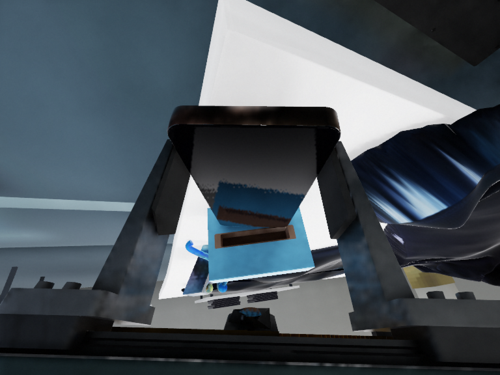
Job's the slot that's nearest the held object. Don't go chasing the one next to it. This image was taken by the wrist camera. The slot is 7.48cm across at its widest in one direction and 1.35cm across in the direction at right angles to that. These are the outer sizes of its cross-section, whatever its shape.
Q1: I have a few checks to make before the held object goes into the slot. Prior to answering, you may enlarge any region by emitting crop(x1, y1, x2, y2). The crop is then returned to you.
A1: crop(160, 40, 450, 330)
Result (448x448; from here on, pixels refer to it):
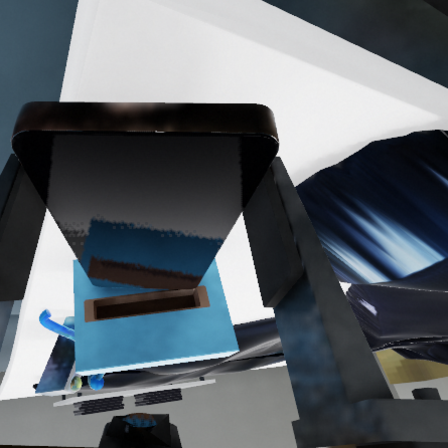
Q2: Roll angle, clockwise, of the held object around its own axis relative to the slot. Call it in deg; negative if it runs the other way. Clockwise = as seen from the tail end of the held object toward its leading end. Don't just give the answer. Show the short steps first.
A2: Across its leading end, its midline runs from (98, 279) to (191, 281)
Matched to the slot, that would run from (98, 286) to (190, 275)
So it's rolled about 9° clockwise
Answer: 9
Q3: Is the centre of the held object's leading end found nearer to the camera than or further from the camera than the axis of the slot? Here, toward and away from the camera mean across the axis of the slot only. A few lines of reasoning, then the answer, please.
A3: Leading end at (144, 280), slot at (146, 303)
Gap along the axis ≈ 4.3 mm
Pushed straight in, it lands at (144, 282)
Its miss has a component of 20.5 px further from the camera
Scale that way ≈ 1.36 px/mm
Offset = 20.5 / 1.36 = 15.1 mm
Answer: further
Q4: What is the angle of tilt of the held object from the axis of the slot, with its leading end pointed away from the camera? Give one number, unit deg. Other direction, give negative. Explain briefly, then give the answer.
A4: If it were straight, the held object would be seen about 19° from end-on
It's seen about 15° from end-on
Its tail end leans 19 - 15 = 4° nearer to the camera, so its leading end points further from the camera
Answer: 4
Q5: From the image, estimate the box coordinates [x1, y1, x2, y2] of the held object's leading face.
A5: [97, 271, 191, 289]
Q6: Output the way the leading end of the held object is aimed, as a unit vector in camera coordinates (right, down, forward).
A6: [0.02, 0.42, 0.91]
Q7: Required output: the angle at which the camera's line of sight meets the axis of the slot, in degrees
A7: 15 degrees
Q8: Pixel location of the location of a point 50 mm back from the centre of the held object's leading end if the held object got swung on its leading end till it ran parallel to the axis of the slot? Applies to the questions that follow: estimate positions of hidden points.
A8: (145, 251)
